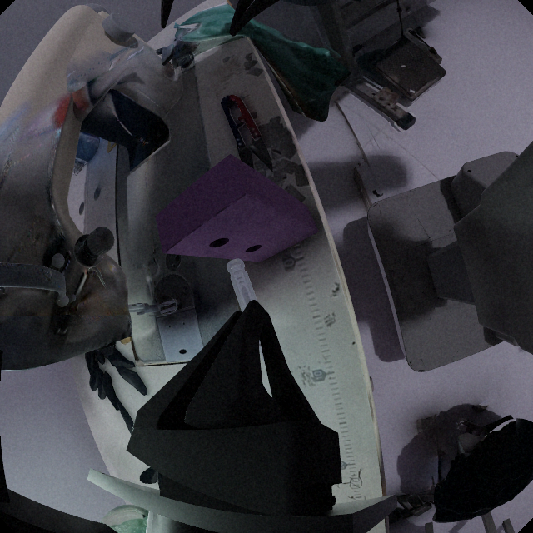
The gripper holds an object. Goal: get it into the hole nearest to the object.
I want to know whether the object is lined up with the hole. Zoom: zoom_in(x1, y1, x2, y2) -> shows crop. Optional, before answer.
zoom_in(180, 220, 290, 330)
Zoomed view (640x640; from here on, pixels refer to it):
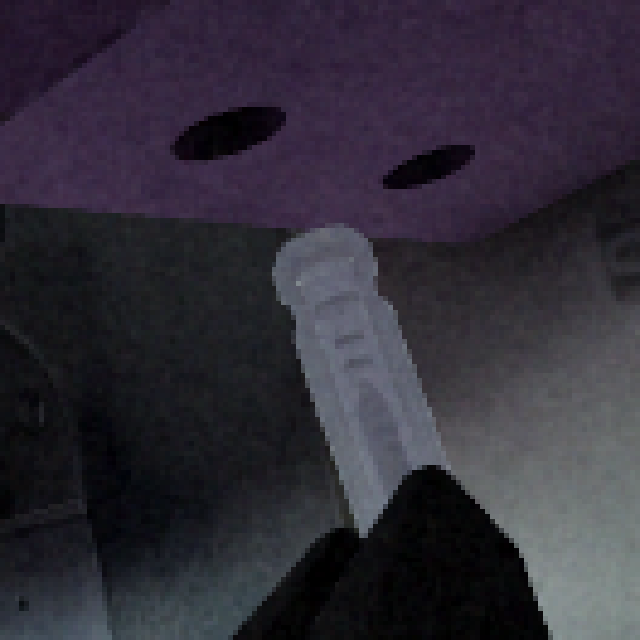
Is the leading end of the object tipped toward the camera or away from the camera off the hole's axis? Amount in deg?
0°
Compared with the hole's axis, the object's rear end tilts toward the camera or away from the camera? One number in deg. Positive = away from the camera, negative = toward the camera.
0
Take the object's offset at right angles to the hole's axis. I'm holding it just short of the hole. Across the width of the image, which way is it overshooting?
To the right.
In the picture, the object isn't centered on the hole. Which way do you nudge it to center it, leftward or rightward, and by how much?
Leftward, 4.7 mm
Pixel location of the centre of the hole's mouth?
(229, 133)
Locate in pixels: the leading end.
(314, 240)
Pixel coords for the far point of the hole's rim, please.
(236, 153)
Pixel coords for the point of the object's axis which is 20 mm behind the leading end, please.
(381, 433)
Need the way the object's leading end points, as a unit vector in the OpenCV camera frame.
[-0.34, -0.91, 0.22]
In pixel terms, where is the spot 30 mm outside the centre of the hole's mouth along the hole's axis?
(322, 412)
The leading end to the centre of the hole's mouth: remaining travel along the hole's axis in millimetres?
14.1 mm
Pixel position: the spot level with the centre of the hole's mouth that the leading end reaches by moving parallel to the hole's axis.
(270, 112)
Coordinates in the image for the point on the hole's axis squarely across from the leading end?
(271, 261)
